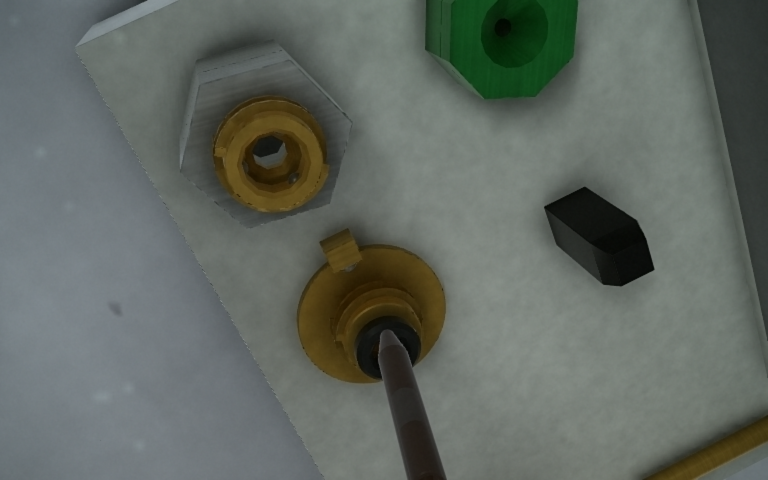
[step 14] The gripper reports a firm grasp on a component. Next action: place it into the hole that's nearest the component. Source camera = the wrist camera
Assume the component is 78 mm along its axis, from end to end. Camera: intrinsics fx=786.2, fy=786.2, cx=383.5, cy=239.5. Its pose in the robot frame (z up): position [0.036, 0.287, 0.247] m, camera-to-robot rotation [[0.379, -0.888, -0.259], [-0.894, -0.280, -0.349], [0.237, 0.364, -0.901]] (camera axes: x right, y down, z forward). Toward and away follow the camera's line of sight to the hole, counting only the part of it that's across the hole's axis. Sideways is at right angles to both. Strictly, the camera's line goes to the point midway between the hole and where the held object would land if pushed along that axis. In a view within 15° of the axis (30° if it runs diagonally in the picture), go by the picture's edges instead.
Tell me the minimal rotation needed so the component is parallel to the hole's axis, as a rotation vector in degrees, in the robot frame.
[4, 5, 0]
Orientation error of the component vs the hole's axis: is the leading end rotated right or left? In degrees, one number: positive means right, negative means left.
6
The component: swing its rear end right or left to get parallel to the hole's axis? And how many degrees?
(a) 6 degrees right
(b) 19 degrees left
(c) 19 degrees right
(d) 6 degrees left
a
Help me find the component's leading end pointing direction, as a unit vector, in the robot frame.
[0.09, -0.07, -0.99]
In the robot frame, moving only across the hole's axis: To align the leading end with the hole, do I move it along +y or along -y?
-y
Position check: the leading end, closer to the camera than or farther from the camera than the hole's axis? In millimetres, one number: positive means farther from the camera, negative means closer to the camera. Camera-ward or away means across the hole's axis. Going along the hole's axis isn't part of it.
-7.1
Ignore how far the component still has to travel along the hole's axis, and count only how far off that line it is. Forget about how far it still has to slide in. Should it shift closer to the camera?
No
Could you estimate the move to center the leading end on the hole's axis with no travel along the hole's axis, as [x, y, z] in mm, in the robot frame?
[-6.0, -4.1, 0.0]
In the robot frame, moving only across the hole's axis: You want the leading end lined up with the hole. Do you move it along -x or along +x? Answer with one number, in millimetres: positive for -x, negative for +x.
6.0
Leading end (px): (386, 334)
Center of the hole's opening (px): (390, 353)
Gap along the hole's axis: 2.1 mm
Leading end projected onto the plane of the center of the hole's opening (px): (385, 330)
